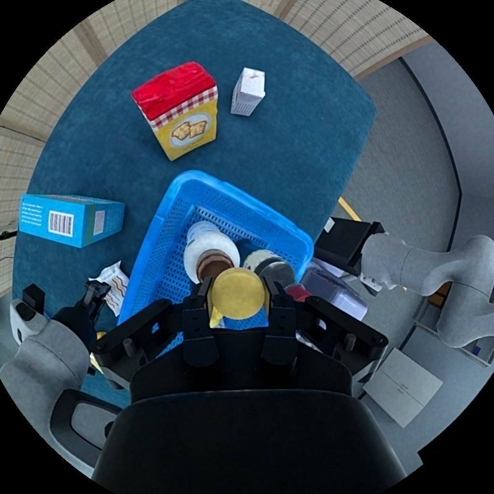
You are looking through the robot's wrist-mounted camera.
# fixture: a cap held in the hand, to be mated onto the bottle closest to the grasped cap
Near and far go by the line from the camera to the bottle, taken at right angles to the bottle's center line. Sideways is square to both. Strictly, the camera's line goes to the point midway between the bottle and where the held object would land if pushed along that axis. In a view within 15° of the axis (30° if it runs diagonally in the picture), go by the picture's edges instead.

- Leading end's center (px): (238,290)
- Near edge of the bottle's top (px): (209,260)
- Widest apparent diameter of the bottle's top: 37 px
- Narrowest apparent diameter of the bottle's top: 34 px
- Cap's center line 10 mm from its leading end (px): (238,295)
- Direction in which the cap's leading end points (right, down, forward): [-0.04, -0.21, 0.98]
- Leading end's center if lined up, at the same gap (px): (222,288)
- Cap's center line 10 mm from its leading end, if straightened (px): (241,295)

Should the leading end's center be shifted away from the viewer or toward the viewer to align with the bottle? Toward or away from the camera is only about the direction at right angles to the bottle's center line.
Toward

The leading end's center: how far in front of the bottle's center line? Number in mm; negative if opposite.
-7.4

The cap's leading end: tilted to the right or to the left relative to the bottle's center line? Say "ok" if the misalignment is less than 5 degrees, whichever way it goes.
Right

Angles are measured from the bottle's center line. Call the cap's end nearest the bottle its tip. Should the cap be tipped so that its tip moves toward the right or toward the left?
Its tip should move toward the left.

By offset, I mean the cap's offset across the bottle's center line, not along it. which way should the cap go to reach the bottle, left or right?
left
